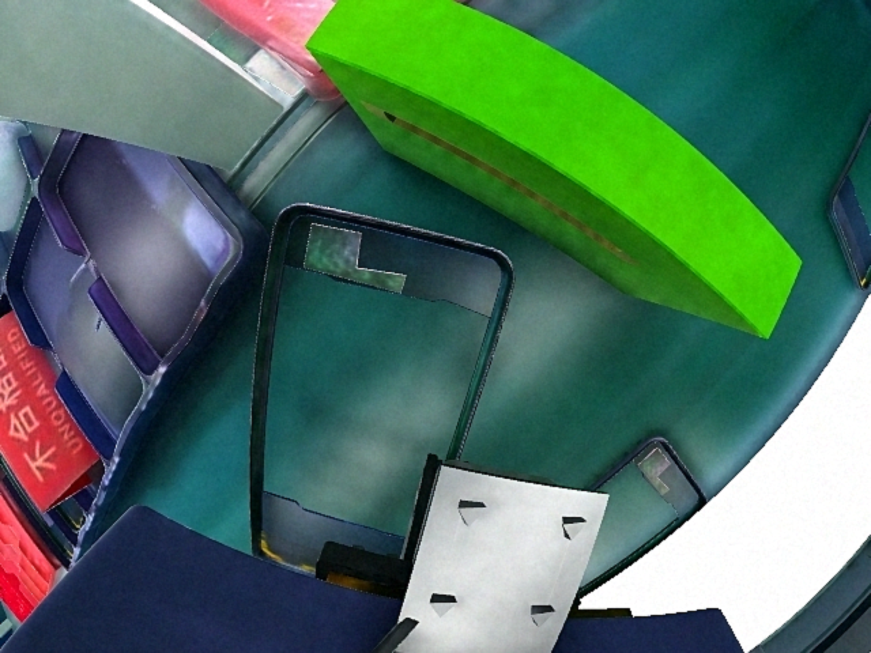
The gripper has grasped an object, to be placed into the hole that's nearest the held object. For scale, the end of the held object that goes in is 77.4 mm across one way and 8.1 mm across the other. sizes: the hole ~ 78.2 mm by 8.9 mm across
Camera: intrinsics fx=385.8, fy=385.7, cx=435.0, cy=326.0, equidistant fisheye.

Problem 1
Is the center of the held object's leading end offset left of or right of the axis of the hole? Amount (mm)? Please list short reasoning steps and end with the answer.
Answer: Leading end at [397, 222], hole at [504, 178]
Gap along the axis ≈ 26.3 mm
Pushed straight in, it lands at [440, 149]
Its miss has a component of 69.7 px left
Scale that way ≈ 3.43 px/mm
Offset = 69.7 / 3.43 = 20.3 mm
=> Left, 20.3 mm
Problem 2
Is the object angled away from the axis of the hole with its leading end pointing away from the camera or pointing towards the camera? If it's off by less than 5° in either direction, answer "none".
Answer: none
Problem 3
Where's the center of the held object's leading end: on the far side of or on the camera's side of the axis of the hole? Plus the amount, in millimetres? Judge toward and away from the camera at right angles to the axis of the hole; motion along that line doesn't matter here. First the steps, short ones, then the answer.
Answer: Leading end at [397, 222], hole at [504, 178]
Gap along the axis ≈ 26.3 mm
Pushed straight in, it lands at [440, 149]
Its miss has a component of 6.9 px away from the camera
Scale that way ≈ 0.73 px/mm
Offset = 6.9 / 0.73 = 9.5 mm
=> Far side, 9.5 mm
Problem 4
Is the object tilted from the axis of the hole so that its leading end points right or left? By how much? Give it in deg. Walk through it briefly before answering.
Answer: Leading end at [397, 222]
50 mm back along its center line: [363, 373]
If it were straight, that would be at [324, 359]
The difference has a component of 40.8 px right
At about 3.02 px/mm, that's 40.8 / 3.02 = 13.5 mm
Its back end leans asin(13.5 / 50) = 16° that way, so its leading end points left
=> Left, 16°
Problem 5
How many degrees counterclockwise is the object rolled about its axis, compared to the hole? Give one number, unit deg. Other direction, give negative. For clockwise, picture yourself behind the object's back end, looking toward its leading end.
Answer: -2
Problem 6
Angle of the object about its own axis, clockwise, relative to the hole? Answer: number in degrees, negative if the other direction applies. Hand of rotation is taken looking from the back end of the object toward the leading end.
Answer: 2
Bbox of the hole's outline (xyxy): [382, 110, 622, 251]
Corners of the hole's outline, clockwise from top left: [382, 110], [622, 251], [610, 250], [388, 120]
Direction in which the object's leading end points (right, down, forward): [0.24, -0.94, -0.24]
